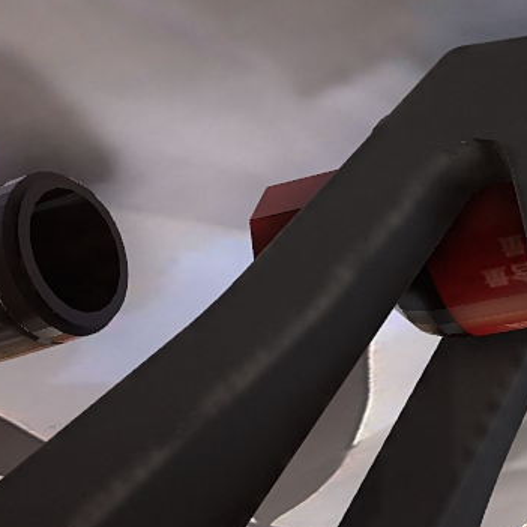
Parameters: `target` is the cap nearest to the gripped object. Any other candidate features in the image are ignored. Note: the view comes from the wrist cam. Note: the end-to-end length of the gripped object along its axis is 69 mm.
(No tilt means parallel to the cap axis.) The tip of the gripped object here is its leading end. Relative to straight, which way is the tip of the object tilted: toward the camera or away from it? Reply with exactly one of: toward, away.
away

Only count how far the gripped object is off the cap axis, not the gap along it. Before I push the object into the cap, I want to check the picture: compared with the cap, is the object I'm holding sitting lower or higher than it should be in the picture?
lower

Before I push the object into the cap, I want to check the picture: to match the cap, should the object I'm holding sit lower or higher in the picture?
higher
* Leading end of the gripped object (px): [288, 252]
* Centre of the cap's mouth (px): [77, 249]
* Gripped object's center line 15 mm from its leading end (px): [411, 224]
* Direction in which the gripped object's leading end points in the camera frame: [-0.93, 0.22, 0.30]
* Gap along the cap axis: 24.3 mm
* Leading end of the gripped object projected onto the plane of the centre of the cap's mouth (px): [99, 311]
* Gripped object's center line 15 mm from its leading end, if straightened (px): [414, 213]
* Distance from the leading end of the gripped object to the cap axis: 7.5 mm
